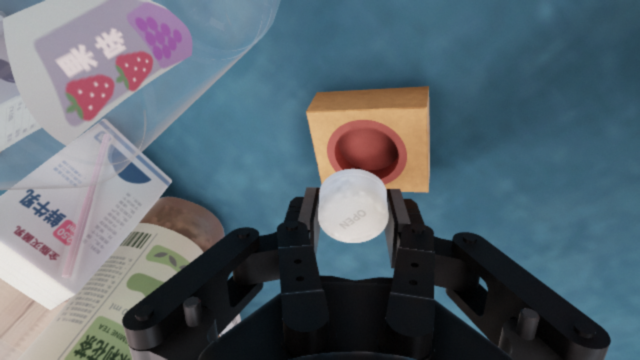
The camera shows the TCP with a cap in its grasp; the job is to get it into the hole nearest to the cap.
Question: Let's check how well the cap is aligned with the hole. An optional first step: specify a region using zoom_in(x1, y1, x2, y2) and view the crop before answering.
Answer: zoom_in(250, 80, 430, 260)
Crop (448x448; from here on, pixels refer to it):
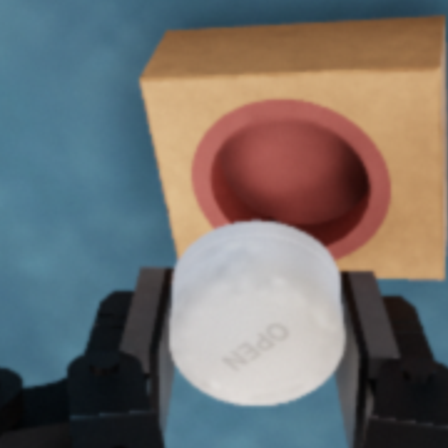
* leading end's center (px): (255, 288)
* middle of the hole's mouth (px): (288, 187)
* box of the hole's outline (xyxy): [210, 117, 369, 250]
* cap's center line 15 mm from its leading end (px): (256, 340)
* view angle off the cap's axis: 39°
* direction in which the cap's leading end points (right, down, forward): [0.06, -0.60, 0.80]
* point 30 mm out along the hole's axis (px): (263, 275)
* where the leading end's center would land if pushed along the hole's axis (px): (278, 209)
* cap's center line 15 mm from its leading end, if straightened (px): (240, 340)
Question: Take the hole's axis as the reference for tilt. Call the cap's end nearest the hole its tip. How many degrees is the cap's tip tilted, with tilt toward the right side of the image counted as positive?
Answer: -11°
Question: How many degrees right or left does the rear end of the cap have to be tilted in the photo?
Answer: 11° left.
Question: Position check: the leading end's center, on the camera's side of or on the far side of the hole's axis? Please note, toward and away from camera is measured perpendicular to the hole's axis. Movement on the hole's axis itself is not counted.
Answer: far side
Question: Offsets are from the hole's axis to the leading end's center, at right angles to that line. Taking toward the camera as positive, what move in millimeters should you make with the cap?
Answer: 6.4 mm
